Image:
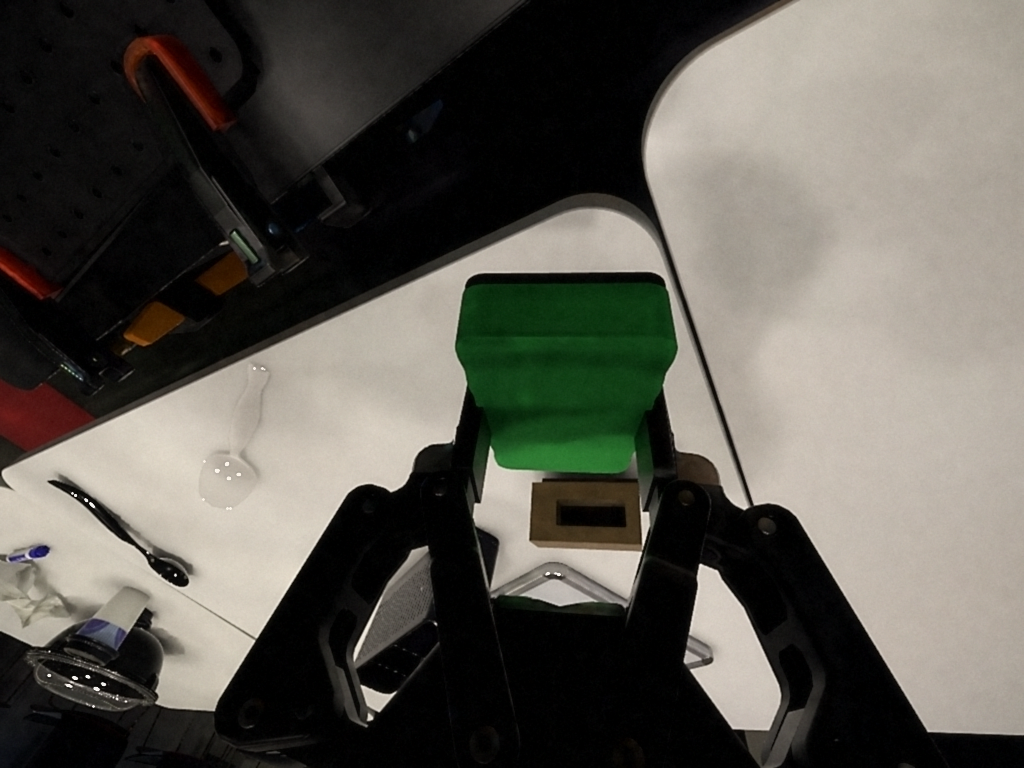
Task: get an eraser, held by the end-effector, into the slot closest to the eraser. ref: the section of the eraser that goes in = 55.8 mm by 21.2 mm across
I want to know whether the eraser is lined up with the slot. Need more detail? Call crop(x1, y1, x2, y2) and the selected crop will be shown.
crop(270, 200, 670, 600)
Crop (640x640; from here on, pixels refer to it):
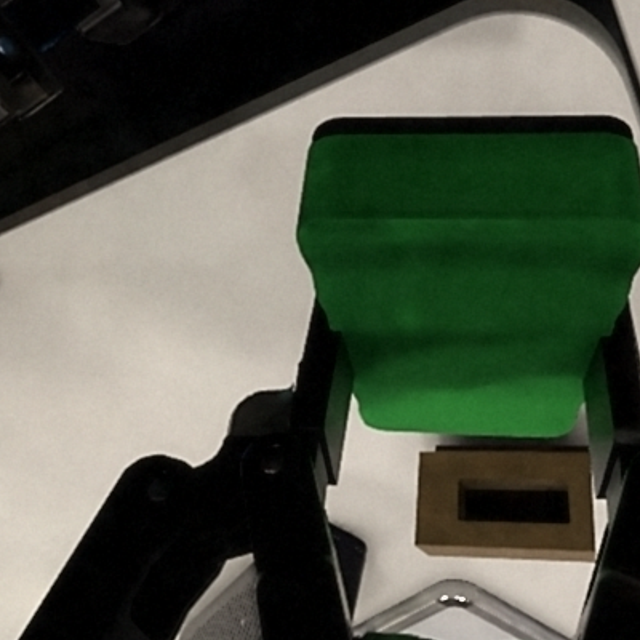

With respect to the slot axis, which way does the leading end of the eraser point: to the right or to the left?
Left

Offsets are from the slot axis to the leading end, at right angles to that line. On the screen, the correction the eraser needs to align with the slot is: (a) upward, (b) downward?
(a) upward

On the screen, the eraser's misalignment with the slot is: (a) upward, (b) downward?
(b) downward

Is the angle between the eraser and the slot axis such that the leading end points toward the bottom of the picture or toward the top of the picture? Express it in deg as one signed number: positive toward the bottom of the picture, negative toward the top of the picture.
1
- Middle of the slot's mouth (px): [512, 500]
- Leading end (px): [466, 399]
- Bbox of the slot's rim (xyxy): [457, 477, 570, 524]
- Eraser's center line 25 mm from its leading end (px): [466, 363]
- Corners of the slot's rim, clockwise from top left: [458, 477], [568, 479], [570, 524], [457, 520]
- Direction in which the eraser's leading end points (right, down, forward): [0.09, 0.48, 0.87]

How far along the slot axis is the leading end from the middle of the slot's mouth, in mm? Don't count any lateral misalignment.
Unclear from nearly end-on: about 183 to 223 mm. A side view would help.
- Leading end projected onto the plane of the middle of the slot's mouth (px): [523, 522]
